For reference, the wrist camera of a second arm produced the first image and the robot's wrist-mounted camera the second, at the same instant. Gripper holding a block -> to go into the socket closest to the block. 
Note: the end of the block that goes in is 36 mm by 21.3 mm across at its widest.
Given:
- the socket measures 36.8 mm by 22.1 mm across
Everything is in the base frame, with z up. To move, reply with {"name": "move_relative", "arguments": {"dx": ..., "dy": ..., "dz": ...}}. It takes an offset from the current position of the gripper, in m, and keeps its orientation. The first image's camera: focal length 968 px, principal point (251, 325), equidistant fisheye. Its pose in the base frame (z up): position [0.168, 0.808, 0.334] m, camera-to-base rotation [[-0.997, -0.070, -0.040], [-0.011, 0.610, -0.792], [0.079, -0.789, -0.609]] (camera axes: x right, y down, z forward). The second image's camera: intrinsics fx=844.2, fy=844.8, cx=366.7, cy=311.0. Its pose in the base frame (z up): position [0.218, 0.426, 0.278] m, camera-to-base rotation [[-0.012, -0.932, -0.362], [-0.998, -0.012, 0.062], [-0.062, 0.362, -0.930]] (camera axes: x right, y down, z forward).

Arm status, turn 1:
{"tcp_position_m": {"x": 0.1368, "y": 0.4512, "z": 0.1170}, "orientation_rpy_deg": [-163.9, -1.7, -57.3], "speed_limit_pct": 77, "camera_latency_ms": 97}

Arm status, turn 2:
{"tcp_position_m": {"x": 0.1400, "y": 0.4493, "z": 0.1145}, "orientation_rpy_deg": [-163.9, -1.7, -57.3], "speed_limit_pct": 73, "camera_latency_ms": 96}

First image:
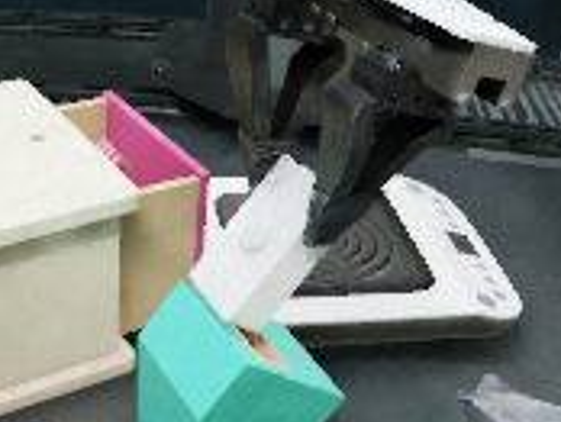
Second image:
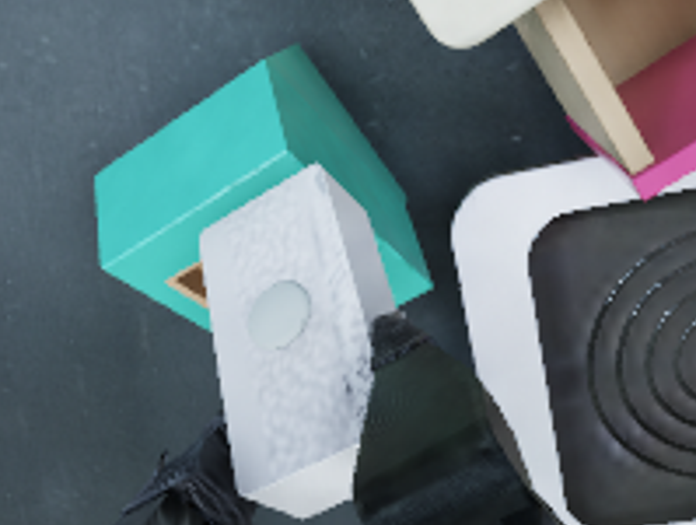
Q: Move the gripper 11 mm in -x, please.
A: {"name": "move_relative", "arguments": {"dx": -0.0110, "dy": 0.0000, "dz": 0.0000}}
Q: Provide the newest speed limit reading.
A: 73%
